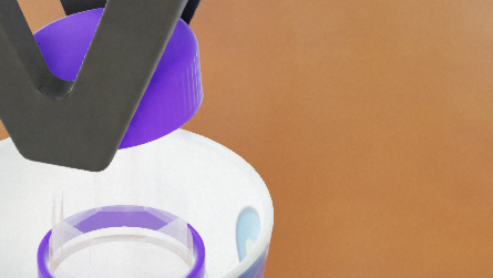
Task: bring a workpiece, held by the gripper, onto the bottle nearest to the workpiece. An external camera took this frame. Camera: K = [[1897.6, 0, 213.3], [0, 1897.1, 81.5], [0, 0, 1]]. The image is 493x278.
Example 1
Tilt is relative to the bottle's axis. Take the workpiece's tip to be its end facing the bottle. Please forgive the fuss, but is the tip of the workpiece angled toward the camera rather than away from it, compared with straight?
Yes
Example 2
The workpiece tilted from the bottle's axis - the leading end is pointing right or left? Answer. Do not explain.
right
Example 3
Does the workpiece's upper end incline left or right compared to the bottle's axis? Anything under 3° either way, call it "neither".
left
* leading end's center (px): [114, 105]
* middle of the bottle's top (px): [120, 204]
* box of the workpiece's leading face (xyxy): [24, 61, 202, 152]
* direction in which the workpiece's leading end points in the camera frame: [0.12, 0.87, 0.48]
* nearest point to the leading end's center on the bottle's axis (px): [117, 104]
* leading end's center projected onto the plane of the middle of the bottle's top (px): [116, 205]
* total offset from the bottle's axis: 1 mm
